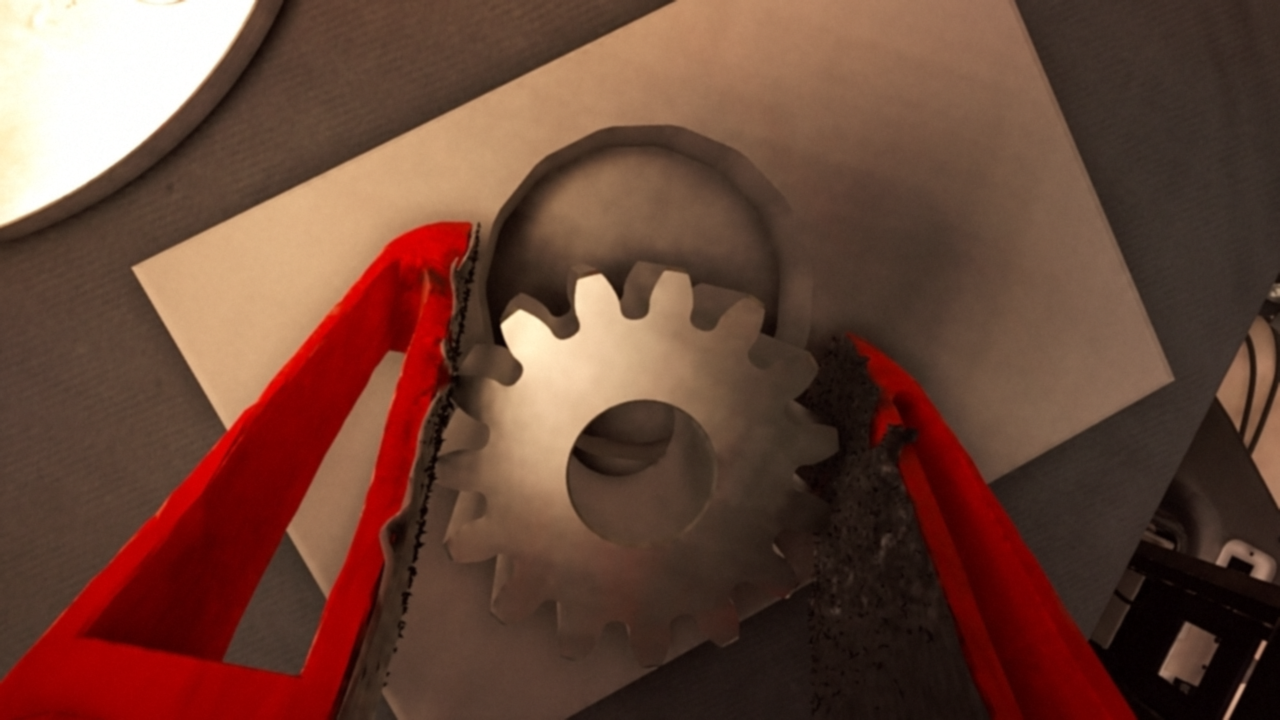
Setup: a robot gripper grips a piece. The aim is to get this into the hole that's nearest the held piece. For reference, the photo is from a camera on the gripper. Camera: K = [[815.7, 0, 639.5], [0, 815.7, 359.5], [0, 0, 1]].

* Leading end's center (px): x=618, y=421
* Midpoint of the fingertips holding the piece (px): x=653, y=333
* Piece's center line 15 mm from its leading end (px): x=631, y=448
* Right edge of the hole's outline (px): x=814, y=295
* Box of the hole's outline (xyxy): [479, 124, 812, 460]
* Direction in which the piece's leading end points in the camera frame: [-0.12, -0.14, 0.98]

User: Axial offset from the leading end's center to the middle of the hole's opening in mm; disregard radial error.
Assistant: Unclear when looking along the axis: roughly 0 to 10 mm. A look from the side would help.
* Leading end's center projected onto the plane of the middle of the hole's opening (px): x=617, y=419

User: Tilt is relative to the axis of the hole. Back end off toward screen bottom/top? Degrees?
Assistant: Toward screen bottom, 3.6°

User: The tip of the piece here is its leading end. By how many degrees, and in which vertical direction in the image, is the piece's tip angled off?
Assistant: 3.6° up

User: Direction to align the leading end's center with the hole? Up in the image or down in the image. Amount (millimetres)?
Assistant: 17 mm up

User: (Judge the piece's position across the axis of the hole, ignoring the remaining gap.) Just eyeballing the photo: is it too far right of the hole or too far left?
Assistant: It's too far left.

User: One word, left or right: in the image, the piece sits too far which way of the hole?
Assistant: left
